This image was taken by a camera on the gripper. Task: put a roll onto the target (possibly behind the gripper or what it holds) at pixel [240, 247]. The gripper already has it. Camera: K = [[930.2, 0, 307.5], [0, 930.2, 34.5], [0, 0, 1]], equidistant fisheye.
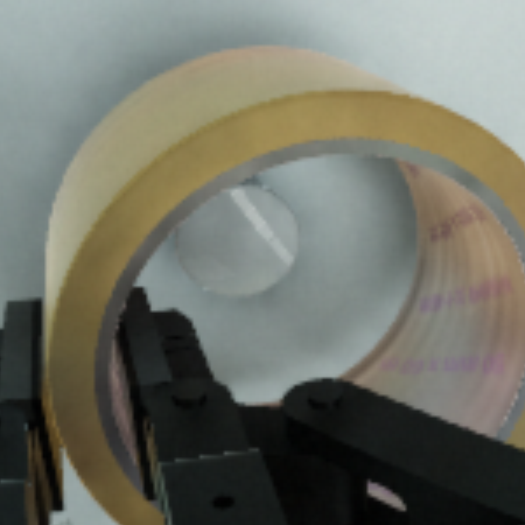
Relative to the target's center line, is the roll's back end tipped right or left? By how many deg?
right, 6 degrees
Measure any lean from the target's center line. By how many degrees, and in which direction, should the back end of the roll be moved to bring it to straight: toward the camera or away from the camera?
6°, away from the camera
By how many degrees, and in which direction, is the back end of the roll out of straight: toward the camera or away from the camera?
6°, toward the camera
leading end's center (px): (261, 257)
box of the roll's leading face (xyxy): [48, 46, 457, 439]
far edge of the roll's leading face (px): (311, 427)
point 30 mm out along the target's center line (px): (256, 313)
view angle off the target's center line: 27 degrees
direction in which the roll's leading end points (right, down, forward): [-0.26, -0.11, 0.96]
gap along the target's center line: 8 mm
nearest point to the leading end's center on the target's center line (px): (244, 263)
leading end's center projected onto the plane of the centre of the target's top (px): (257, 241)
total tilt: 9 degrees
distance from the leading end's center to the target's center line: 4 mm
